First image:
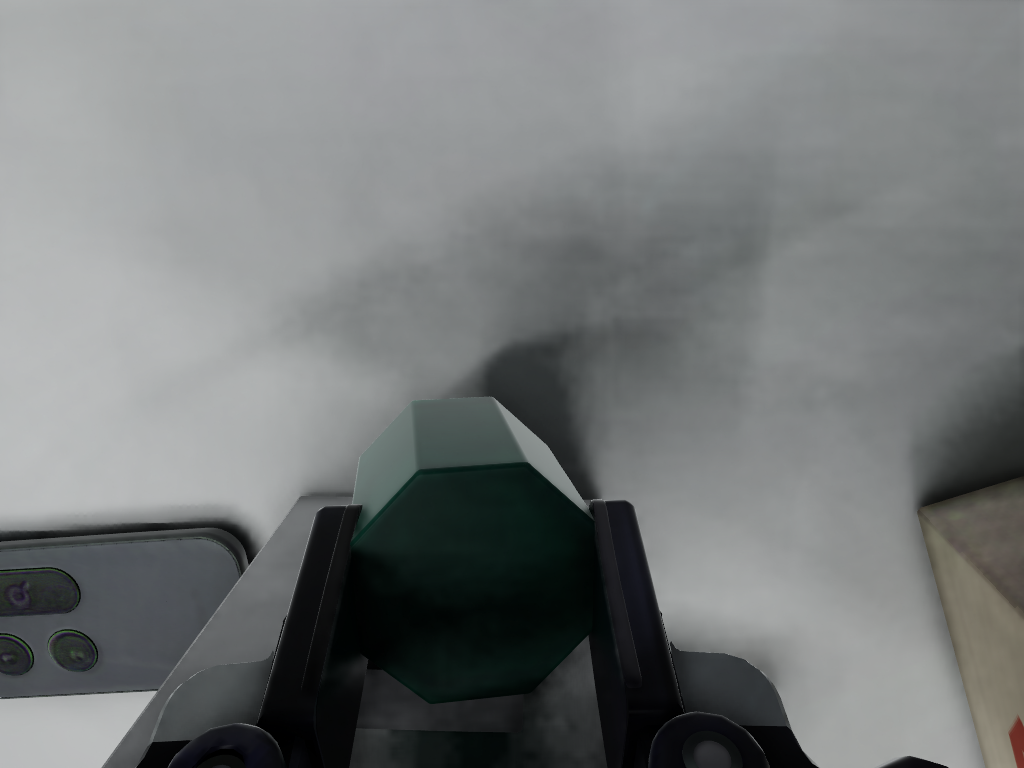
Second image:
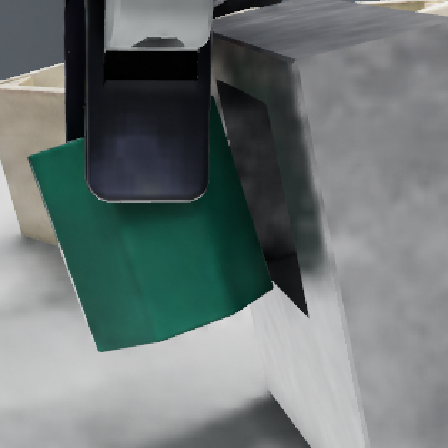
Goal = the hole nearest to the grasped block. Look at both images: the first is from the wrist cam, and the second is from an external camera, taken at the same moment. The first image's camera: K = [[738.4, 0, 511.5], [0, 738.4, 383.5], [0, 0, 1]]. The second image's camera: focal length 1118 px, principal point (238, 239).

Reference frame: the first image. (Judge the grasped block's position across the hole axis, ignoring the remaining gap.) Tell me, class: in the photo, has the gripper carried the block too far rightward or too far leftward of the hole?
It has carried it too far rightward.
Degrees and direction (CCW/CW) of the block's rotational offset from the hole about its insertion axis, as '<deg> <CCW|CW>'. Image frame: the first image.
11 CCW
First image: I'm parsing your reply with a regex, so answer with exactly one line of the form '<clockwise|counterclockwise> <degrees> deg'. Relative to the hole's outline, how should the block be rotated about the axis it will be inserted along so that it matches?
clockwise 11 deg
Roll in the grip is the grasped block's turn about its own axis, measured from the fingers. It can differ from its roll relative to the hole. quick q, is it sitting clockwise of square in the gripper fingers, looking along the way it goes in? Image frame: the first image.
no
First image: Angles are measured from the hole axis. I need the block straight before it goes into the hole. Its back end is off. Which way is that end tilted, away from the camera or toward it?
Away from the camera.
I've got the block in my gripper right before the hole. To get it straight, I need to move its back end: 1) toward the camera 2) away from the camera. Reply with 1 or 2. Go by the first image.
1
